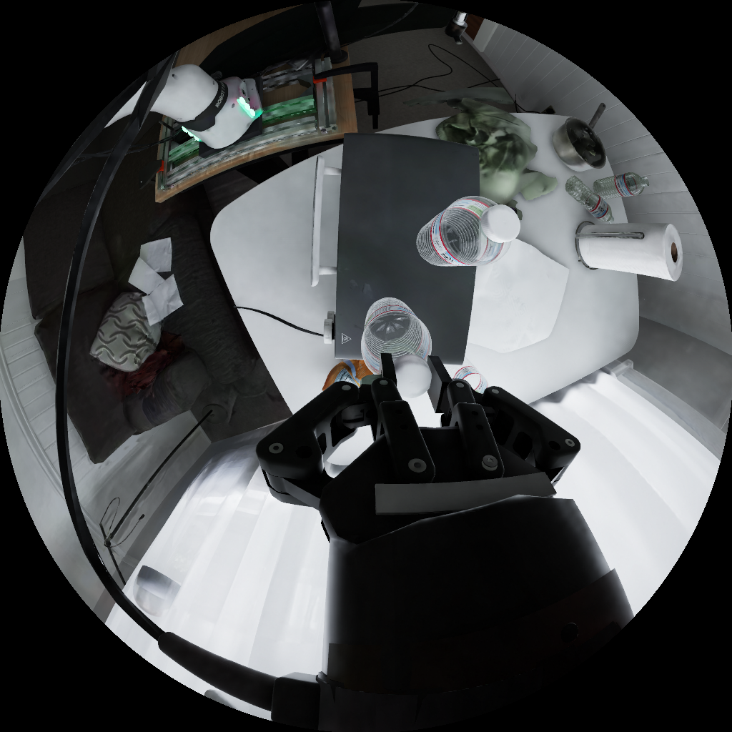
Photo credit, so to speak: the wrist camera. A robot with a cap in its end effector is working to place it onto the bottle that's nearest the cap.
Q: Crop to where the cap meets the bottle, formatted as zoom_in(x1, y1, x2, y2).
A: zoom_in(350, 300, 450, 400)
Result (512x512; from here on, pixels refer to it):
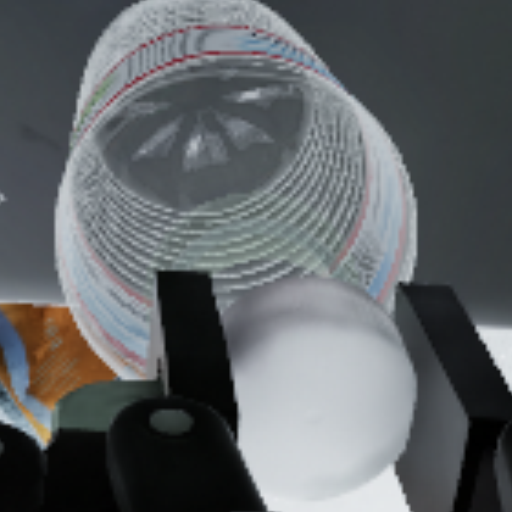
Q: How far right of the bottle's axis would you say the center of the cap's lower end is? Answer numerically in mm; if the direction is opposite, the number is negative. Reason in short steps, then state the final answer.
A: Leading end at (301, 371), bottle at (256, 313)
Gap along the axis ≈ 23.3 mm
Pushed straight on, it lands at (282, 308)
Its miss has a component of 26.3 px right
Scale that way ≈ 6.89 px/mm
Offset = 26.3 / 6.89 = 3.8 mm
Answer: 3.8
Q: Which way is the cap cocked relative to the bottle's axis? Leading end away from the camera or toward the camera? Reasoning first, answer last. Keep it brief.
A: If it were straight, the cap would be seen about 24° from end-on
It's seen about 31° from end-on
Its tail end leans 31 - 24 = 7° away from the camera, so its leading end points toward the camera
Answer: Toward
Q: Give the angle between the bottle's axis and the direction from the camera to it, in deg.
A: 21
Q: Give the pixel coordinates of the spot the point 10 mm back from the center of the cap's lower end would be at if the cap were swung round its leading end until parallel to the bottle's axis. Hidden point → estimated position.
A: (310, 403)
